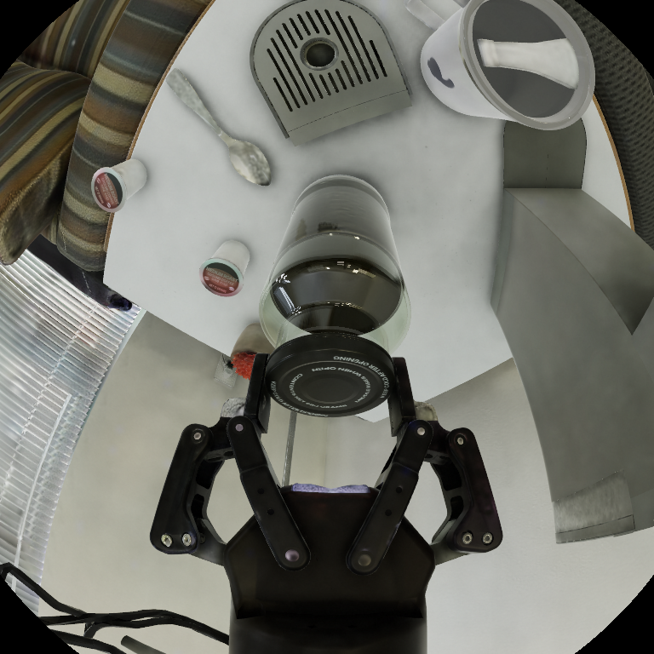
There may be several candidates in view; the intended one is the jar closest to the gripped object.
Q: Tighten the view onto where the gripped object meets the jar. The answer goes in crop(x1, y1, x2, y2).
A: crop(210, 250, 460, 500)
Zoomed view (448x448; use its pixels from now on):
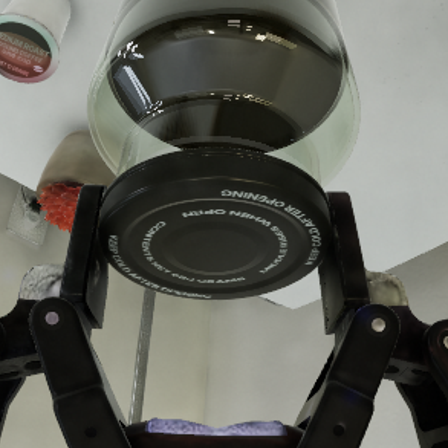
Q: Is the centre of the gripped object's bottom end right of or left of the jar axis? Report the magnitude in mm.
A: left, 0.4 mm
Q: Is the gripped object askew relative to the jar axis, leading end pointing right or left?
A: left
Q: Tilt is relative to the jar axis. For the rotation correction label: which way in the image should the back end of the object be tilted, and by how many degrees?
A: Left, 3°
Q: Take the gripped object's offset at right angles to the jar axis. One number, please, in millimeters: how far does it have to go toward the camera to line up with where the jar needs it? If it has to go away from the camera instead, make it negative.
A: +4.9 mm
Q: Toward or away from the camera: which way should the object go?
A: Toward the camera
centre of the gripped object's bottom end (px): (214, 223)
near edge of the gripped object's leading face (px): (219, 146)
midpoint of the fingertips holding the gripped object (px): (214, 189)
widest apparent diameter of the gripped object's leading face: 230 px
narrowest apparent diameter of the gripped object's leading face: 130 px
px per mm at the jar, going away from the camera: 2.0
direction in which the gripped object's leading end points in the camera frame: [0.01, -0.73, 0.68]
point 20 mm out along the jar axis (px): (213, 269)
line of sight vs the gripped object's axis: 57°
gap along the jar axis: 2.2 mm
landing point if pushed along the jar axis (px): (215, 217)
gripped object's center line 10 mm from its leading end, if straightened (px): (212, 253)
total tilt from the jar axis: 3°
